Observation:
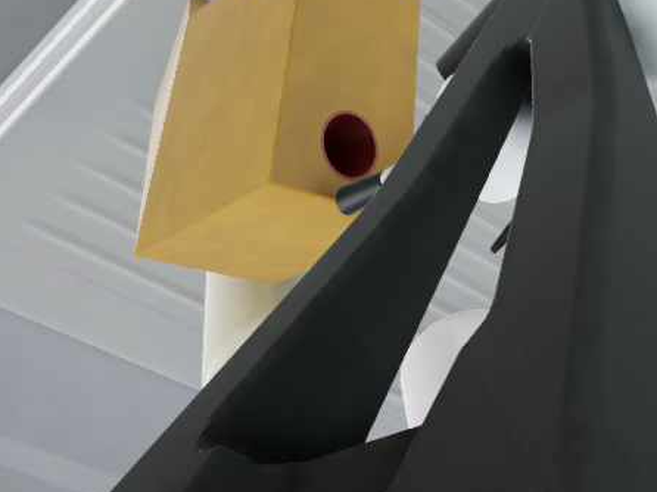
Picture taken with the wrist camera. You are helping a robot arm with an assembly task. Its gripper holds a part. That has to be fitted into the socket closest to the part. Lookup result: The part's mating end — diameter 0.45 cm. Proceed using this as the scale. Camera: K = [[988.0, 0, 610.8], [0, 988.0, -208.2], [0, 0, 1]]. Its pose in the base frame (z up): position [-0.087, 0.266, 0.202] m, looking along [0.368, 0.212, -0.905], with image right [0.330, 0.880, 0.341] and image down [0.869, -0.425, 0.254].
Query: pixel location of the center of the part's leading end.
(347, 200)
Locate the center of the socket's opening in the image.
(350, 145)
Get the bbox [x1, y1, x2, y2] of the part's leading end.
[334, 185, 359, 216]
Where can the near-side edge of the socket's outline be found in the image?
(326, 156)
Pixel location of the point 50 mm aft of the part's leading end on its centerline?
(584, 85)
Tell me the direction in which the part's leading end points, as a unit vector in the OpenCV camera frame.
[-0.74, 0.49, 0.46]
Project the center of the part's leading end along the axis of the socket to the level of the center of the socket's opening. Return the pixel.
(339, 204)
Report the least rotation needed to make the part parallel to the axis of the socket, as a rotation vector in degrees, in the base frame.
[-1, 0, -1]
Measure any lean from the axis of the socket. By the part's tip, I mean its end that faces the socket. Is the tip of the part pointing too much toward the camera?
No
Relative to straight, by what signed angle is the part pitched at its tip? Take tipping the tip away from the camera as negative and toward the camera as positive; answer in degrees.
-2°
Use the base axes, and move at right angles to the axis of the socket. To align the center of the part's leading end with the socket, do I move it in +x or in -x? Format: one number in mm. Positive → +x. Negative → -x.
-3
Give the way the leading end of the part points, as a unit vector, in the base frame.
[0.35, -0.76, -0.54]
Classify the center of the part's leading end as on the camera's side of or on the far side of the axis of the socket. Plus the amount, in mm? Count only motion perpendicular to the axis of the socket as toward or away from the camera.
Camera's side, 6 mm
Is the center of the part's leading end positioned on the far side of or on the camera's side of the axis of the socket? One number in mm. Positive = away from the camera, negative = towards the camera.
-6
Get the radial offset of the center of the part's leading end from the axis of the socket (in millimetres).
10 mm
